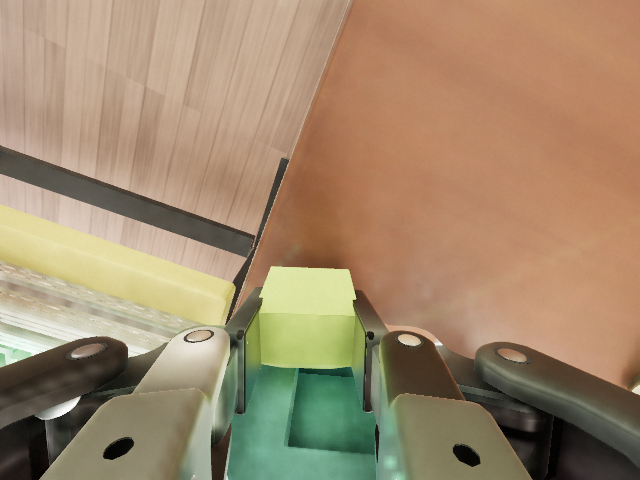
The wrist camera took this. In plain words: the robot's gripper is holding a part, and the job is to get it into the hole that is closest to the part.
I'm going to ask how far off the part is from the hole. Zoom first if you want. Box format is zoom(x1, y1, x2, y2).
zoom(190, 180, 490, 480)
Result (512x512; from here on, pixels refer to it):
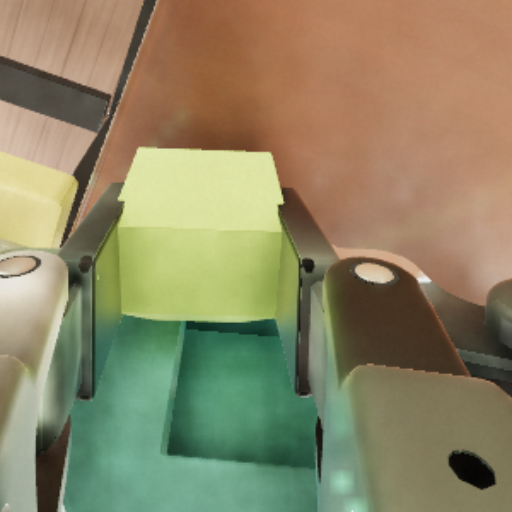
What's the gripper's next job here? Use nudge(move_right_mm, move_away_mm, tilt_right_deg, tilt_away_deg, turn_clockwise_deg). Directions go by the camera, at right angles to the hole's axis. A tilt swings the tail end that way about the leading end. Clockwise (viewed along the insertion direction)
nudge(15.1, -14.4, 1, -5, 3)
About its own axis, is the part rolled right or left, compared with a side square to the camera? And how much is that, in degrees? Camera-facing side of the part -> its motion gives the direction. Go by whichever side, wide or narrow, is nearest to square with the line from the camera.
Left, 1°
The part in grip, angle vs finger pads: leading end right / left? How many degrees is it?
Left, 1°
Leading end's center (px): [199, 276]
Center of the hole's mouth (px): [263, 363]
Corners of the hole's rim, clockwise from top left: [186, 286], [337, 299], [376, 474], [159, 454]
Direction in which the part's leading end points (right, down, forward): [-0.05, 0.94, 0.33]
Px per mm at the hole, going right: 5.0
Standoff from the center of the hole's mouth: 6.5 mm
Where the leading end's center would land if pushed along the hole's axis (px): [198, 297]
